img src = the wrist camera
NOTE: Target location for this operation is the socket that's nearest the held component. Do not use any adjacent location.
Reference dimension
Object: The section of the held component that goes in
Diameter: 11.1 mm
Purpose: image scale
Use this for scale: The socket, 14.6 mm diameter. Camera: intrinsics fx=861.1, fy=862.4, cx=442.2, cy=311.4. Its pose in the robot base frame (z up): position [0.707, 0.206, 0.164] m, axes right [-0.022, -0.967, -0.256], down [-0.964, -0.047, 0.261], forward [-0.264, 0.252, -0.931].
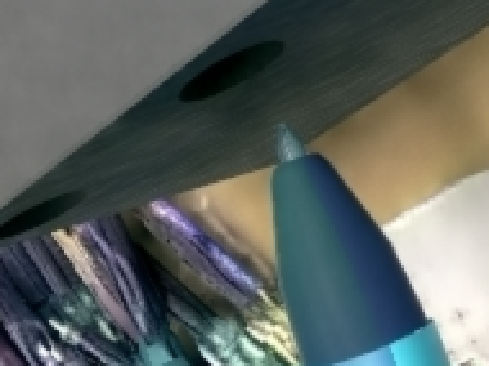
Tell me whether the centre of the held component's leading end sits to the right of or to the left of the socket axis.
Right

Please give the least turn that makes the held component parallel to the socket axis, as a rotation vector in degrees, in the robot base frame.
[2, -3, 9]

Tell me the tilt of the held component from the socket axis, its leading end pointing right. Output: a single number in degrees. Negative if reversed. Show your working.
Leading end at (281, 124)
20 mm back along its center line: (333, 267)
If it were straight, that would be at (356, 256)
The difference has a component of 24.7 px left
At about 7.44 px/mm, that's 24.7 / 7.44 = 3.3 mm
Its rear end leans asin(3.3 / 20) = 9° that way, so its leading end points right
=> 9

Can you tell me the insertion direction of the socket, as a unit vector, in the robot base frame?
[0.88, 0.48, 0.00]

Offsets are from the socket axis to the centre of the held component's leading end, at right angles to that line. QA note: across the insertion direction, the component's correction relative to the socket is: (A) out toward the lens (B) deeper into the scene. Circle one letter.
A

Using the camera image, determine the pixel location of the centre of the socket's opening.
(232, 71)

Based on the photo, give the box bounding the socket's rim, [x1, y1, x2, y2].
[178, 40, 284, 102]

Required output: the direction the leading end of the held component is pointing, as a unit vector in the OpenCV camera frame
[-0.33, -0.94, -0.11]

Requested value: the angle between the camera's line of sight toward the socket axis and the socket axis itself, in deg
77

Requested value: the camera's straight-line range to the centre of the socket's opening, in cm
11.3 cm

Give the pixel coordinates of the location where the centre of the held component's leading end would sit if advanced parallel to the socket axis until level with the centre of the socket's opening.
(254, 74)

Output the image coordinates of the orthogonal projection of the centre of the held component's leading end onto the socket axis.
(262, 124)
